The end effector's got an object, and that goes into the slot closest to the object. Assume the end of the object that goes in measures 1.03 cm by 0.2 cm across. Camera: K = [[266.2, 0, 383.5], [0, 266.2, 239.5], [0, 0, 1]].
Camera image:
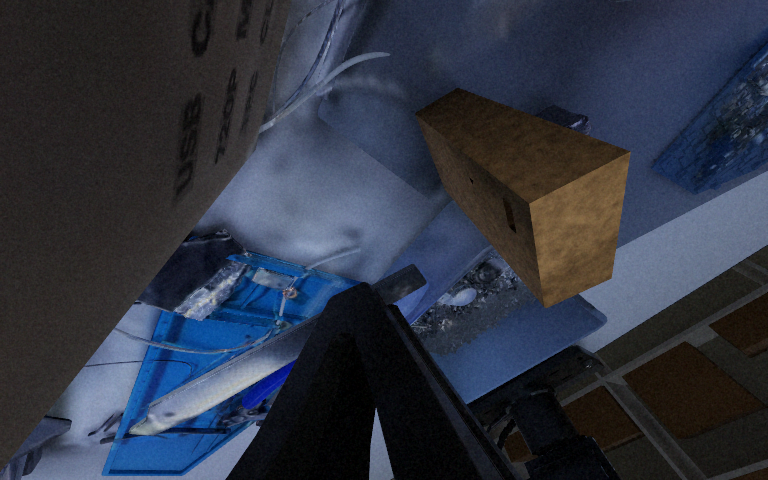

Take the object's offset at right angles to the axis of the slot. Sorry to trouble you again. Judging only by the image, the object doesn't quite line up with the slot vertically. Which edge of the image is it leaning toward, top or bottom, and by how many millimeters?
Bottom, 3.0 mm
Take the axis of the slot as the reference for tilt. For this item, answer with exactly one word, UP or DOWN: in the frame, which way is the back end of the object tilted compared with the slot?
DOWN
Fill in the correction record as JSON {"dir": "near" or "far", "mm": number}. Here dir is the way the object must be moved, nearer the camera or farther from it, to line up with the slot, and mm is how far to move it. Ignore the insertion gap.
{"dir": "far", "mm": 4.1}
